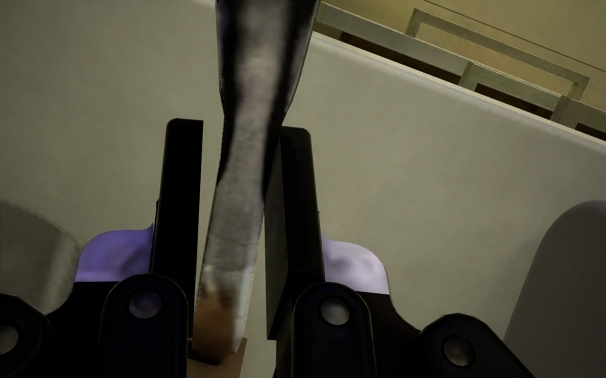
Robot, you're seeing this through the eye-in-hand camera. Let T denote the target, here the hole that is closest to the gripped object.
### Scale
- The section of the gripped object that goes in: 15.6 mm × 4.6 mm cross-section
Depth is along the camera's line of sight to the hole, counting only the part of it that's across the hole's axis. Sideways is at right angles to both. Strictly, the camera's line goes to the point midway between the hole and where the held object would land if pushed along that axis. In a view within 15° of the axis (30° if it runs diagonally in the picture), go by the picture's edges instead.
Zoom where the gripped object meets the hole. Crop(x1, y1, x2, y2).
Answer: crop(130, 198, 310, 378)
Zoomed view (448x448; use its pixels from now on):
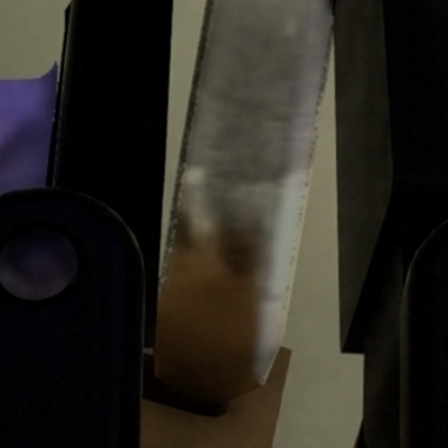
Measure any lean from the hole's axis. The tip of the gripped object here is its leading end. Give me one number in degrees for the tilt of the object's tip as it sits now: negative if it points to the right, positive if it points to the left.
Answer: -8.6°
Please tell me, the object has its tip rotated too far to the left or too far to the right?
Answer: Too far to the right.
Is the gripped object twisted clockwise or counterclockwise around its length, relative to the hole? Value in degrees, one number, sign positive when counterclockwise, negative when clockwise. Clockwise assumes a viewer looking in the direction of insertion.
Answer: +8.0
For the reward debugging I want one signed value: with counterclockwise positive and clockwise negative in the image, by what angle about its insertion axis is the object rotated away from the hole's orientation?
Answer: 8.0°
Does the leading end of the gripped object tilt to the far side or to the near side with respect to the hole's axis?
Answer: Far side
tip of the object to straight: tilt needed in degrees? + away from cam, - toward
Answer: -6.6°
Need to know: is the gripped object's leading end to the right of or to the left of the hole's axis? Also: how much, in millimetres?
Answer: 5.3 mm right
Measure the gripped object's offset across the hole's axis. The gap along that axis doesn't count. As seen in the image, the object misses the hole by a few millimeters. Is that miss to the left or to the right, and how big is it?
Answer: To the right, 5.3 mm
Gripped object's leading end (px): (207, 392)
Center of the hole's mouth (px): (166, 382)
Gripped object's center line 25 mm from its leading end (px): (221, 305)
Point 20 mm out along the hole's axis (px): (205, 309)
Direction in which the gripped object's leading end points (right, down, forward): [-0.17, 0.61, 0.77]
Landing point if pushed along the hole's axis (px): (205, 395)
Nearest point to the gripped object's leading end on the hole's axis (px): (168, 378)
